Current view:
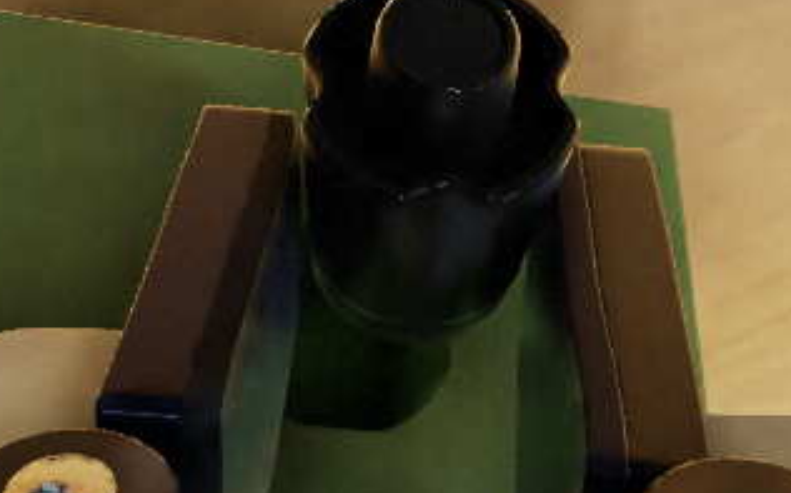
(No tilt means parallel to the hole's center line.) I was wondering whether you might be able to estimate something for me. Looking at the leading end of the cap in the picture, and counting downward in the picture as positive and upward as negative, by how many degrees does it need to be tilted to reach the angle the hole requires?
-3°
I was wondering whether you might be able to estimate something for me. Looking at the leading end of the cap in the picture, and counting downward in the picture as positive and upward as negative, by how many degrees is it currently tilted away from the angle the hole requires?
+3°
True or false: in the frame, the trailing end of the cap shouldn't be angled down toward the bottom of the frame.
False
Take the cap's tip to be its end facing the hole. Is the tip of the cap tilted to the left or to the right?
The tip is tilted to the right.
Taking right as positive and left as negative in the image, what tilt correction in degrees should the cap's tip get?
-13°
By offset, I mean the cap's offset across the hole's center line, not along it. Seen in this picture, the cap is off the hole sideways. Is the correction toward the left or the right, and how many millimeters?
Toward the left, 2.1 mm
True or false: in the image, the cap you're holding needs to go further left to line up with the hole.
True
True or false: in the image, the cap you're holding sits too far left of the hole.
False
